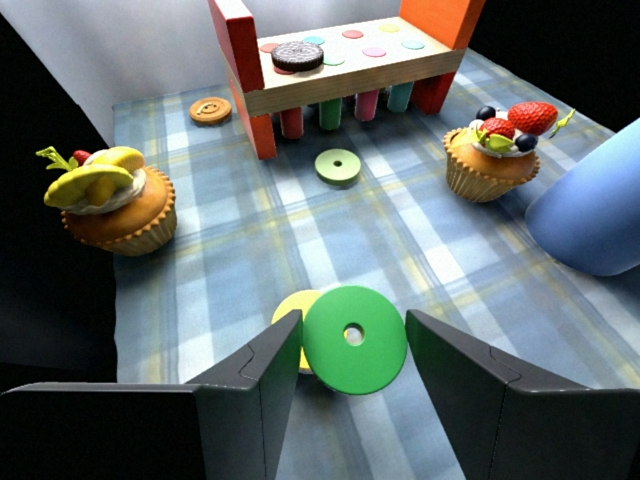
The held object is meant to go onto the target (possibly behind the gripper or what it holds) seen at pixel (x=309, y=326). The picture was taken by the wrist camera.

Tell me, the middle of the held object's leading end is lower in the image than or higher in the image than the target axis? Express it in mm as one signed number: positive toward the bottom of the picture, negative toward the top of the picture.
13
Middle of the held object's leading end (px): [352, 337]
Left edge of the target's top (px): [270, 326]
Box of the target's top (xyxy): [270, 290, 348, 369]
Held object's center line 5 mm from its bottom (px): [353, 335]
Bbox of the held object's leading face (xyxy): [302, 290, 402, 396]
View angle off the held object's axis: 13°

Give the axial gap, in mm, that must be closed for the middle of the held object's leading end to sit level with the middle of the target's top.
Unclear from nearly end-on: probably 29 to 45 mm. A look from the side would help.
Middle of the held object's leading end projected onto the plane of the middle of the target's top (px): [345, 351]
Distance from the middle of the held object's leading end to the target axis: 23 mm
